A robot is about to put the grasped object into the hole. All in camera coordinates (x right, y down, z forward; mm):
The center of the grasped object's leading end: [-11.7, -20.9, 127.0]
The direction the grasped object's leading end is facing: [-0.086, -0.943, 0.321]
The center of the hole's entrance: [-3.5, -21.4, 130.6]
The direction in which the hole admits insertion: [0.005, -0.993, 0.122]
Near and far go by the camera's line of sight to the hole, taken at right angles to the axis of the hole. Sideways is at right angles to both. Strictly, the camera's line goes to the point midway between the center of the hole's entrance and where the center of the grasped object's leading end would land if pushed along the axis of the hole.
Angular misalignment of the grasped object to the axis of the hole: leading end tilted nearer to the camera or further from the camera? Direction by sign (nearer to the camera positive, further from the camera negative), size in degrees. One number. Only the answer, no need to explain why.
-12

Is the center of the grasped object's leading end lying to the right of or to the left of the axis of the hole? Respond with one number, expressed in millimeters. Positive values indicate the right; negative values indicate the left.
-8

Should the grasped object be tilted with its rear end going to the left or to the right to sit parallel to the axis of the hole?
left

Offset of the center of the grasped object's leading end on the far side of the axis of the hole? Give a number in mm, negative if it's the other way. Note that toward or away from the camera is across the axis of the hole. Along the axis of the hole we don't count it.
-3
